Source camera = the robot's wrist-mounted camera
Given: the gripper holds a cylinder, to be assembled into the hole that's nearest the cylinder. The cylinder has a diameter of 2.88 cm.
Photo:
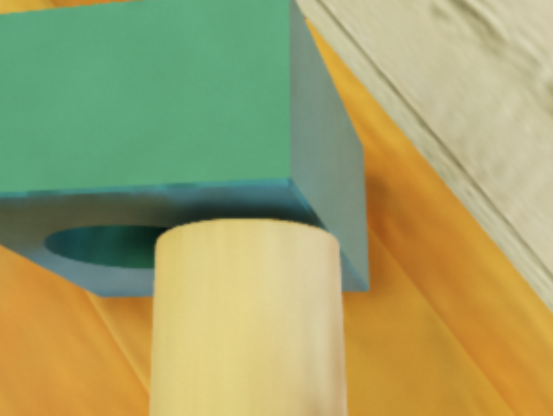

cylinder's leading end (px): (247, 241)
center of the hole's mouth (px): (137, 248)
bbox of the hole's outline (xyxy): [43, 225, 232, 268]
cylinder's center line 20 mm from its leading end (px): (247, 375)
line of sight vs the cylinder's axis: 76°
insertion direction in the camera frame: [0.03, -0.89, 0.45]
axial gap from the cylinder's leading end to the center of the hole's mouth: 2.9 mm
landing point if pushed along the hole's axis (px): (247, 223)
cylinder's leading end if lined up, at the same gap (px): (136, 265)
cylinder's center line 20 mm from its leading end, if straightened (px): (245, 376)
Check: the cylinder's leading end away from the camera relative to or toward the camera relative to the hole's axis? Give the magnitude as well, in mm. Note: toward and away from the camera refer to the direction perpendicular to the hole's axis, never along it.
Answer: toward, 20.5 mm
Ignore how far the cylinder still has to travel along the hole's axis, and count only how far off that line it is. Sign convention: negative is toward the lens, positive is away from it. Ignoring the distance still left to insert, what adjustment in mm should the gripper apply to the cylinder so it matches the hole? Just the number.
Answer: 20.5
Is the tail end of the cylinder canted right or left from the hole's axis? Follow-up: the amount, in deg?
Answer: right, 1°
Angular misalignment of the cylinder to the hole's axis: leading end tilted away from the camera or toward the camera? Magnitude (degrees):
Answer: away, 1°
